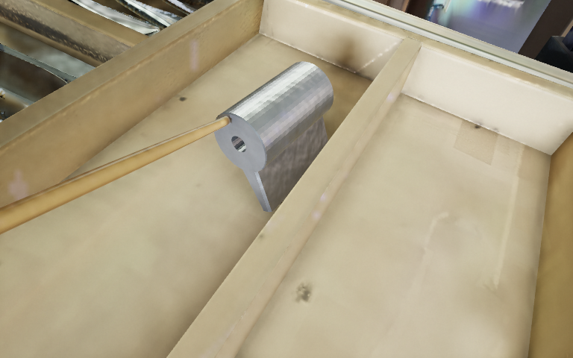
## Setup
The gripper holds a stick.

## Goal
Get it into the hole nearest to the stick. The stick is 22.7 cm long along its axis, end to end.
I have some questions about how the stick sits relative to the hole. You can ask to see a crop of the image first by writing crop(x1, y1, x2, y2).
crop(160, 50, 280, 170)
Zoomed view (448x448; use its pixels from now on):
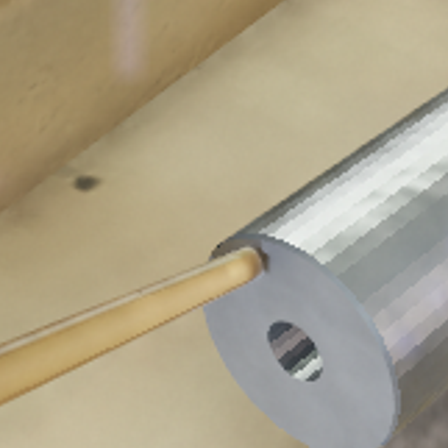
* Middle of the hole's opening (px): [294, 351]
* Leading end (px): [253, 262]
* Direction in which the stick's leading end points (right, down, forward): [0.70, -0.43, 0.56]
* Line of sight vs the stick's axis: 59 degrees
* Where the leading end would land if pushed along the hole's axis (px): [259, 258]
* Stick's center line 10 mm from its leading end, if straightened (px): [179, 314]
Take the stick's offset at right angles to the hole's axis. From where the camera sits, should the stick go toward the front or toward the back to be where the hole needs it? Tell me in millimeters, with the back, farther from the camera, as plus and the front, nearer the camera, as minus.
+5.0 mm
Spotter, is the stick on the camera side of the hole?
Yes
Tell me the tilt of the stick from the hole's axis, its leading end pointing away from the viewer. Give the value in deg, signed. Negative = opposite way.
-3
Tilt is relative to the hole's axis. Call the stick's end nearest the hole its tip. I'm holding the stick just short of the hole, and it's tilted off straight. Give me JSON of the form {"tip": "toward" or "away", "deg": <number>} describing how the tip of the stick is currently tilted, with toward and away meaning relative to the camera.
{"tip": "toward", "deg": 3}
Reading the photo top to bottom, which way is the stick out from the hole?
Toward the top
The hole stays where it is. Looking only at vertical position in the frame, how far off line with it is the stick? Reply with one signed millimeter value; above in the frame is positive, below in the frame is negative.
+9.3 mm
